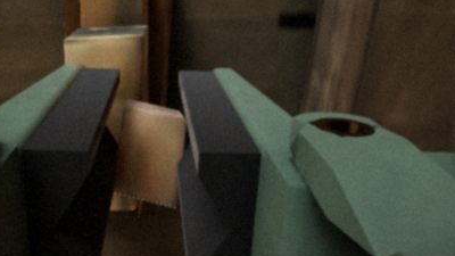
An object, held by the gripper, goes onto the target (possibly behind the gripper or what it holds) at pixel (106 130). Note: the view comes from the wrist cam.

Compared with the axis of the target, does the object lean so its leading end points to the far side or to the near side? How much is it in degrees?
Far side, 14°

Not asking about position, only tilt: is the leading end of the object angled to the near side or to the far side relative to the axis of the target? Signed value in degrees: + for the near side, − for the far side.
-14

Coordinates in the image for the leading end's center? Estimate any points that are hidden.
(150, 146)

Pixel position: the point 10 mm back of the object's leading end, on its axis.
(150, 155)

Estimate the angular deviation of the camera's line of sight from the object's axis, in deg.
11°

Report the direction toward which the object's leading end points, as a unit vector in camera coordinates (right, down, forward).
[-0.07, -0.15, 0.99]

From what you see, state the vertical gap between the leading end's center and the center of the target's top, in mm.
4.3 mm

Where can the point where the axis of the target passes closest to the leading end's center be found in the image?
(103, 137)

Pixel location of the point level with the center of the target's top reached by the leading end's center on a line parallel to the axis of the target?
(151, 139)

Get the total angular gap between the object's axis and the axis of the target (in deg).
14°
